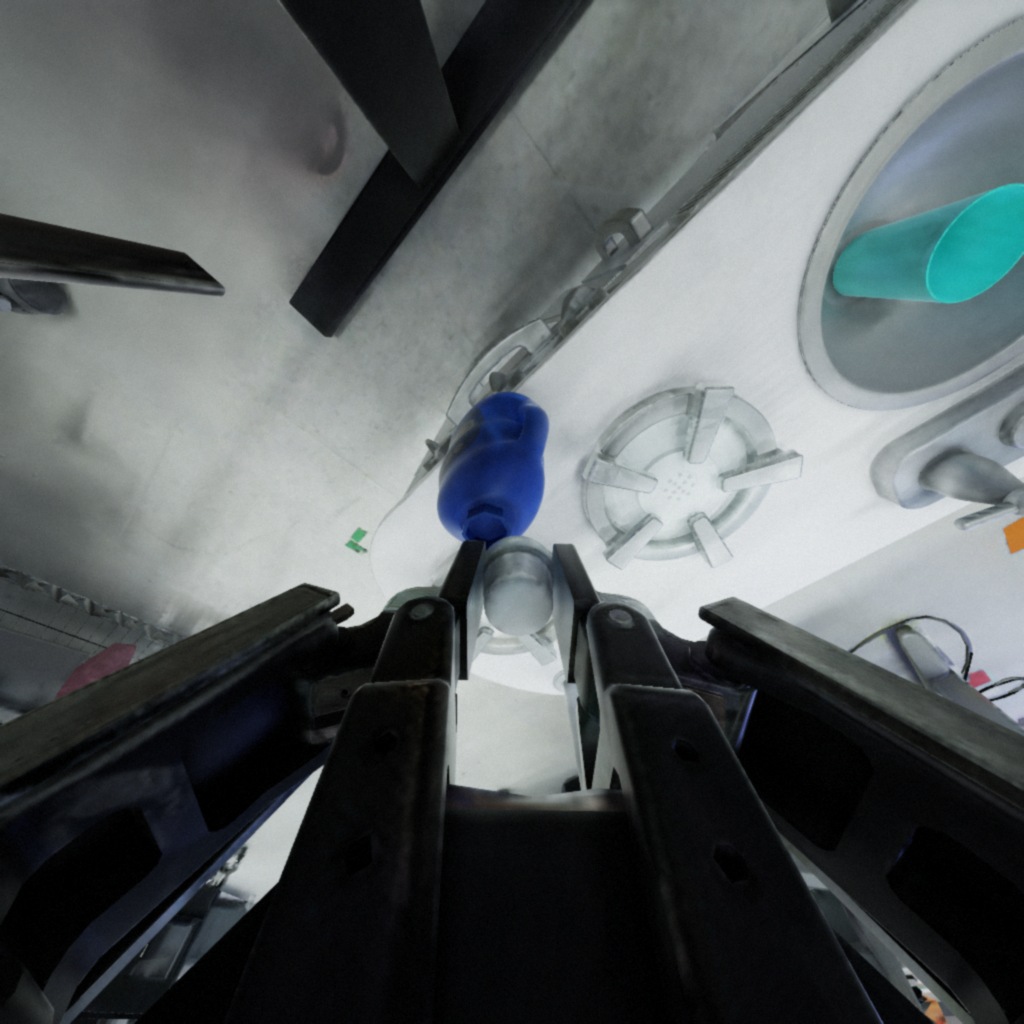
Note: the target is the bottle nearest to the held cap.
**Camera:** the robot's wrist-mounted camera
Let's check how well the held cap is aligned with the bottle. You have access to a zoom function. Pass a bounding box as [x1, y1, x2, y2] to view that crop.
[380, 440, 610, 670]
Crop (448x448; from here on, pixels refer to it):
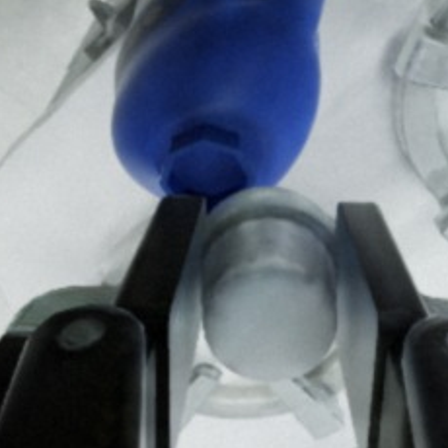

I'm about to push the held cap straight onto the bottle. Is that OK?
No. Tilt the held cap's rear end 14.2° farther from the camera, pivoting on its leading end. Move the held cap 11.6 mm left and 1.1 mm farther from the camera. Then guide it straight on.

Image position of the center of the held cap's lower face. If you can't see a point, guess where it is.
(267, 251)

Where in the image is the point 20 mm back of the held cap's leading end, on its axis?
(269, 313)

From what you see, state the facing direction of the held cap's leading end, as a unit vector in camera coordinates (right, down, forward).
[0.00, -0.29, 0.96]

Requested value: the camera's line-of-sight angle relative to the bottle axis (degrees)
34.6°

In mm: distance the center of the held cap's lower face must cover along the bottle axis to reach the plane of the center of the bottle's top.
22.4 mm

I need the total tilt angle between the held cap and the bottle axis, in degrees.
14.2°
